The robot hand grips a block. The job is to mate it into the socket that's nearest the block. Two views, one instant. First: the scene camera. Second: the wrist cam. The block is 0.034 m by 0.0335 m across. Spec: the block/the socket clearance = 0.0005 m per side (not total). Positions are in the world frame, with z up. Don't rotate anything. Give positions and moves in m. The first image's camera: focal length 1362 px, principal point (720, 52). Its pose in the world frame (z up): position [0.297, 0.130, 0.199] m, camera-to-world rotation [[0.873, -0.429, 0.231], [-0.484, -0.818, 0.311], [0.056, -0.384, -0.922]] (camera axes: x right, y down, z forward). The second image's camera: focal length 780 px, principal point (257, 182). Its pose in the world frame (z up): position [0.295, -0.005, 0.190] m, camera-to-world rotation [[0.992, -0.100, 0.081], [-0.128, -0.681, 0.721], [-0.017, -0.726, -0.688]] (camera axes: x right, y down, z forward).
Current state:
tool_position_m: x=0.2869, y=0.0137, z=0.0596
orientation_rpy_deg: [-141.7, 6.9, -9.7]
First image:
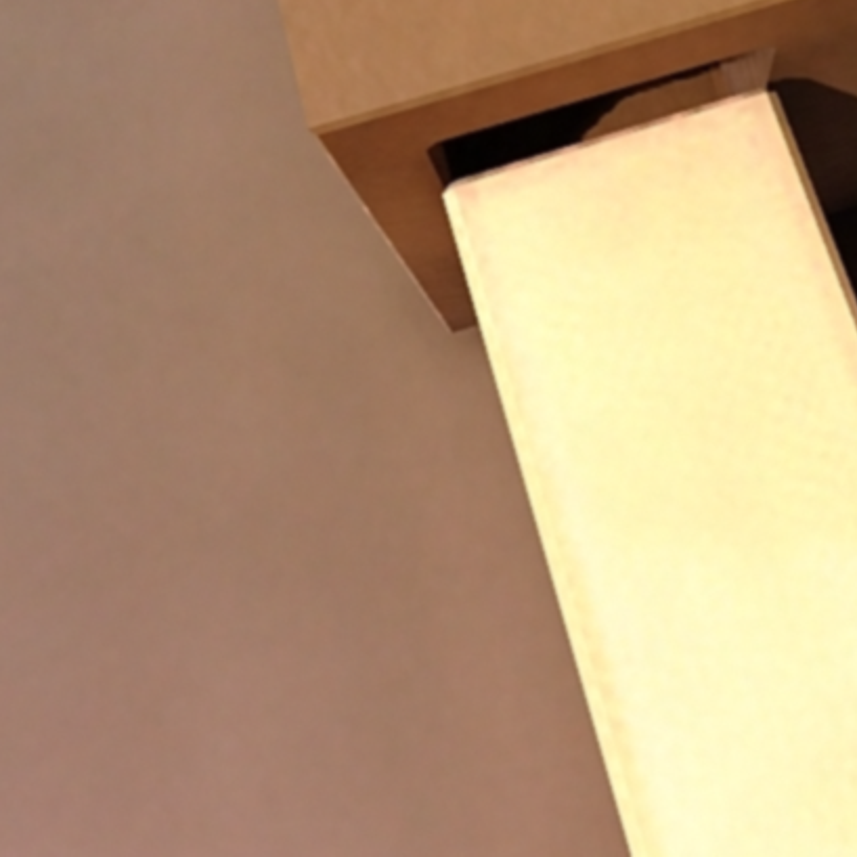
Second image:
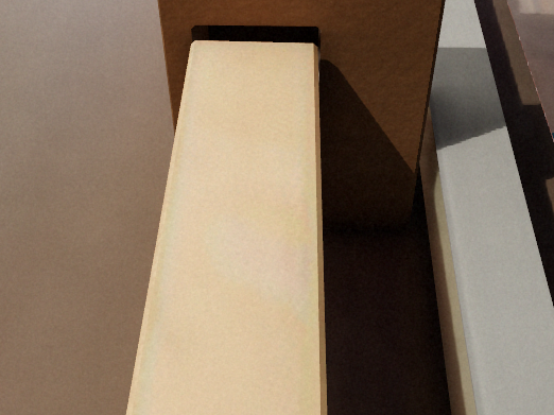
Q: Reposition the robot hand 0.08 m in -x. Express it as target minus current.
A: x=-0.0800, y=0.0000, z=0.0000
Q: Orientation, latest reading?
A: [-141.7, 6.9, -9.7]
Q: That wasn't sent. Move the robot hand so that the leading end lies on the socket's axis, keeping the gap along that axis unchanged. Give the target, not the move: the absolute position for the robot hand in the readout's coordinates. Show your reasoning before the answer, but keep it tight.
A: Now at x=0.2869, y=0.0137, z=0.0596
Move by x=0.0006, y=-0.0001, z=0.0021
x: 0.2869 + 0.0006 = 0.2875
y: 0.0137 - 0.0001 = 0.0136
z: 0.0596 + 0.0021 = 0.0617
=> x=0.2875, y=0.0136, z=0.0617
